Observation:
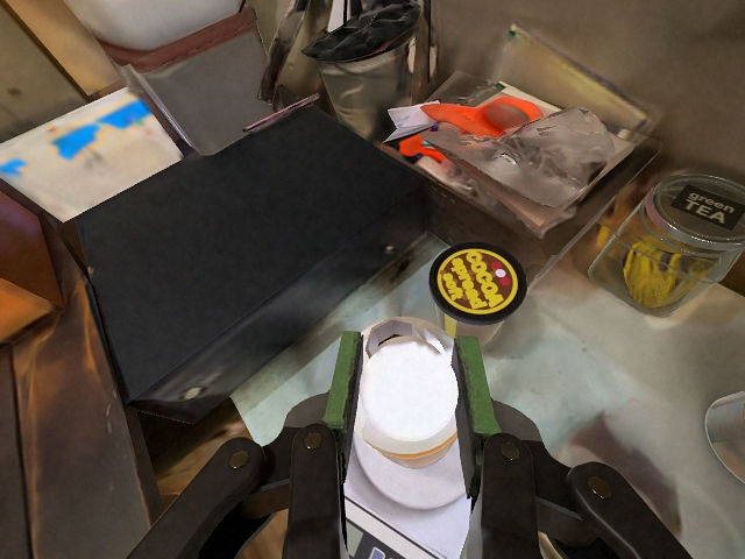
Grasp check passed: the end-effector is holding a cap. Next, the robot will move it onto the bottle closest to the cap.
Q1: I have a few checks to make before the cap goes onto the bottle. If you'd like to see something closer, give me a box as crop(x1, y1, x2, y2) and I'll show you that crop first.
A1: crop(320, 250, 560, 490)
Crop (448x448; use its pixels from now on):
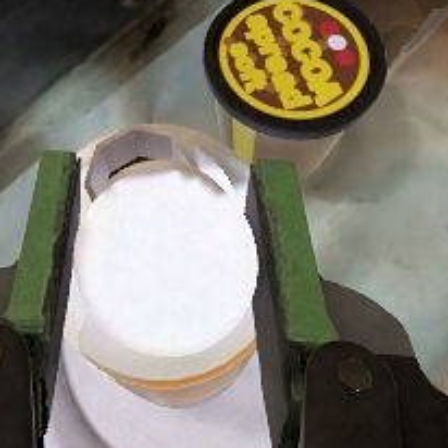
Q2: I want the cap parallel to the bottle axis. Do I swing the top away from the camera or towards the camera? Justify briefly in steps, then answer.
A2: Leading end at (162, 238)
20 mm back along its center line: (164, 264)
If it were straight, that would be at (156, 208)
The difference has a component of 52.5 px towards the camera
At about 5.61 px/mm, that's 52.5 / 5.61 = 9.4 mm
Its top leans asin(9.4 / 20) = 28° that way, so its leading end points away from the camera
Answer: Away
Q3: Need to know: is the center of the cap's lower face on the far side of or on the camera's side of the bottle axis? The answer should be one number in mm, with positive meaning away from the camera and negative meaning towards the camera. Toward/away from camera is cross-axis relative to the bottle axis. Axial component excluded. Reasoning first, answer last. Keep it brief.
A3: Leading end at (162, 238), bottle at (140, 175)
Gap along the axis ≈ 8.3 mm
Pushed straight on, it lands at (164, 249)
Its miss has a component of 76.6 px towards the camera
Scale that way ≈ 4.28 px/mm
Offset = 76.6 / 4.28 = 17.9 mm
Answer: -17.9
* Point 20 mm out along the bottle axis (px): (132, 141)
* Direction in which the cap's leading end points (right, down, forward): [0.09, 0.08, 0.99]
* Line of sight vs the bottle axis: 22°
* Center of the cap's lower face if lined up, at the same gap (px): (137, 162)
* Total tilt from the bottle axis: 28°
